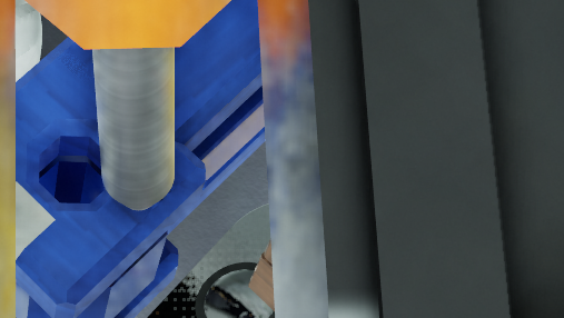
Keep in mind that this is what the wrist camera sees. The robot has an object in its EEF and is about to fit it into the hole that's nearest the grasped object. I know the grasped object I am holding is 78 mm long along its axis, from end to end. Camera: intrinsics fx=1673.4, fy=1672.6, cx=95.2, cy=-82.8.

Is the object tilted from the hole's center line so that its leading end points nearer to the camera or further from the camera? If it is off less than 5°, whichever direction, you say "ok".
ok
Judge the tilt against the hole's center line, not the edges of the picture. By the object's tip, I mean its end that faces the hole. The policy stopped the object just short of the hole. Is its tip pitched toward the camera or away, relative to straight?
Its tip is pitched toward the camera.
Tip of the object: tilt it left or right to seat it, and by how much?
Left by 7°
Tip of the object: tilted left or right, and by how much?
Right by 7°
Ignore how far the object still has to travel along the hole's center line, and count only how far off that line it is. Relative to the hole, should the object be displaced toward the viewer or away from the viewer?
Away from the viewer
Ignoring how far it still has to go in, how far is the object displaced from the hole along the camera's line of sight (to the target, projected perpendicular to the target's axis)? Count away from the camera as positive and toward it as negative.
-5.0 mm
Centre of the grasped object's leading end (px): (138,195)
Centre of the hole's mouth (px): (75,164)
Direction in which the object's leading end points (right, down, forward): [0.04, 0.58, 0.81]
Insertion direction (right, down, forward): [-0.07, 0.51, 0.86]
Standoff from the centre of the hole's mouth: 8.2 mm
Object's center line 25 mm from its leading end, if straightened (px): (171,67)
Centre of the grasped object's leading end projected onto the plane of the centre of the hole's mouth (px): (130,229)
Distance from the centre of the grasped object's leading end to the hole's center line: 7.8 mm
